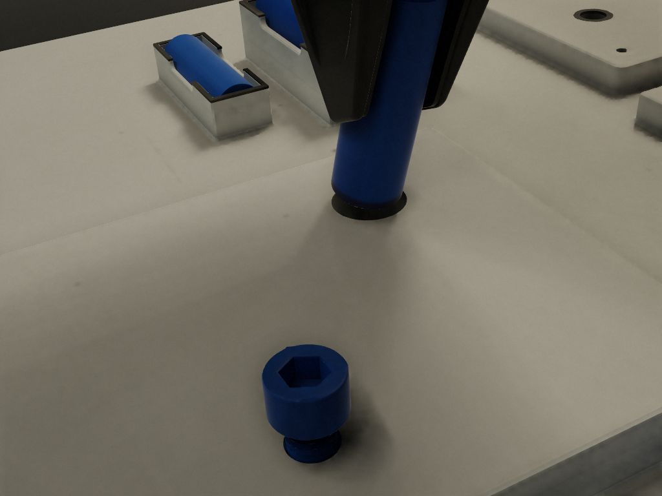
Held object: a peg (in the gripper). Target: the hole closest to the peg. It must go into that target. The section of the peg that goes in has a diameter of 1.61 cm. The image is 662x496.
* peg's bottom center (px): (366, 187)
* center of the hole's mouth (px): (369, 199)
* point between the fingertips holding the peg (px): (391, 113)
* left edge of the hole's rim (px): (331, 201)
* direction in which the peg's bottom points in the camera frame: [-0.13, 0.72, 0.68]
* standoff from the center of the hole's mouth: 3 mm
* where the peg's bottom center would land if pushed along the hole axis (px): (367, 199)
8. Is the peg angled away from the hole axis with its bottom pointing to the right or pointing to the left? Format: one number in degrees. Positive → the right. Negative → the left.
-11
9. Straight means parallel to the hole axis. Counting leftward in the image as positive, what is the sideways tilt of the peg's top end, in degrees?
-11°
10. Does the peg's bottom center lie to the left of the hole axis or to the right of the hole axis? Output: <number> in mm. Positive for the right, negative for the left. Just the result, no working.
0
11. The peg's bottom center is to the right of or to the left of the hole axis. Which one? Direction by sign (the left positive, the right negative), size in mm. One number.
0
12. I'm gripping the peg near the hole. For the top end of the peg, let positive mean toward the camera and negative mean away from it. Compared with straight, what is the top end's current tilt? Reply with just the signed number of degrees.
9
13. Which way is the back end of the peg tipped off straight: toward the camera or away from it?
The back end is tipped toward the camera.
